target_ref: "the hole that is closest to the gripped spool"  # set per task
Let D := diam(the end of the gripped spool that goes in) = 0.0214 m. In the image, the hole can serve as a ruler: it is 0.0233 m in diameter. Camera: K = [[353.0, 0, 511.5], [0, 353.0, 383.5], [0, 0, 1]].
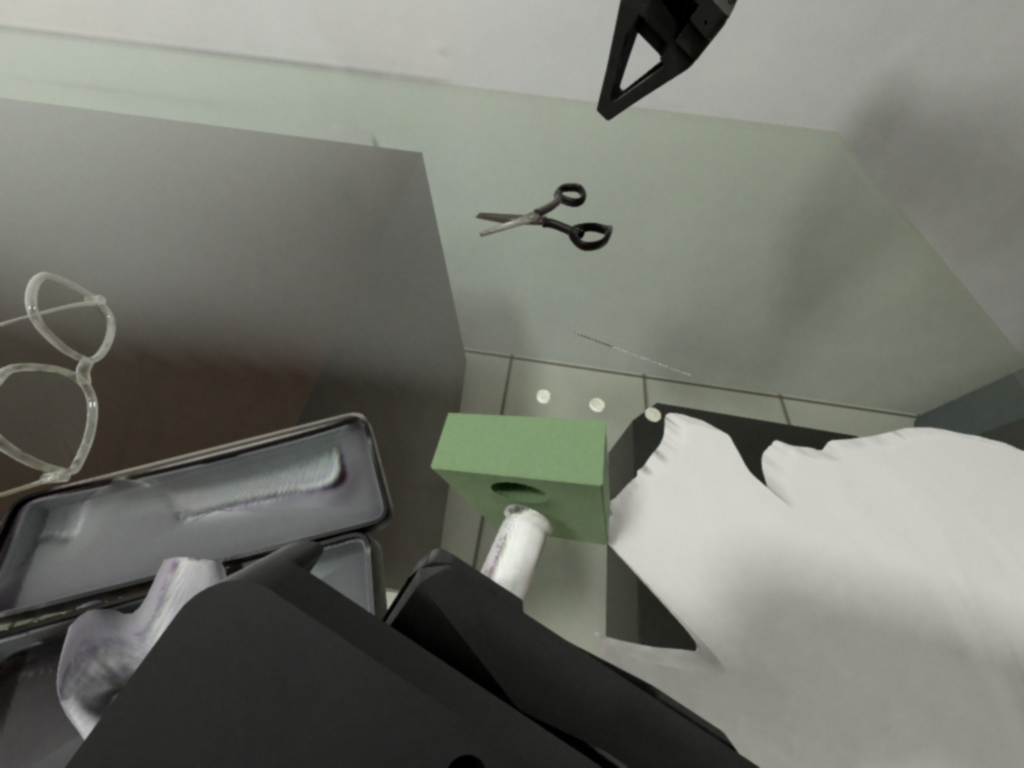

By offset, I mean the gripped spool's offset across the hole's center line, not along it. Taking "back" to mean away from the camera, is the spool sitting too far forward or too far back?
too far back
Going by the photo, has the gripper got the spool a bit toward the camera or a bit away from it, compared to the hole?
A bit away from the camera, 14 mm.
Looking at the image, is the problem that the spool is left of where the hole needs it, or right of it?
It's right of it.
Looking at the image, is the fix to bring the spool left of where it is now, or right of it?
The fix is to bring it left.
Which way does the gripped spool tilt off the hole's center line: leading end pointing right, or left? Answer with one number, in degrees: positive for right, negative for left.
13
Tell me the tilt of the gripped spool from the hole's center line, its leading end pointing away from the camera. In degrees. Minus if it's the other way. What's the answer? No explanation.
3
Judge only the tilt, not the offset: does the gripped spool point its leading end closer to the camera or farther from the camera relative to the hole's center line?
farther
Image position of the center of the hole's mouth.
(519, 493)
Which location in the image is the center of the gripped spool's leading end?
(530, 516)
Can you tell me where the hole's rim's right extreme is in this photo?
(548, 498)
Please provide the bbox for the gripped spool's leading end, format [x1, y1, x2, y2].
[506, 503, 554, 529]
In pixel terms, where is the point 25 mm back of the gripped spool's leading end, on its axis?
(506, 577)
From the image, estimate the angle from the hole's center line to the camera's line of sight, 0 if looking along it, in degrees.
74°
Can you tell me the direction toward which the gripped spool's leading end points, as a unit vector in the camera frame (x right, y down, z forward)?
[0.40, -0.73, 0.55]
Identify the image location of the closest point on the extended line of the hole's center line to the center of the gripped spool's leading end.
(517, 504)
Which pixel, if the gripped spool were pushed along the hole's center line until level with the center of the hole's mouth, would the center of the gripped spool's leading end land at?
(531, 505)
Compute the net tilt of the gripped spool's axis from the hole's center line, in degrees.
13°
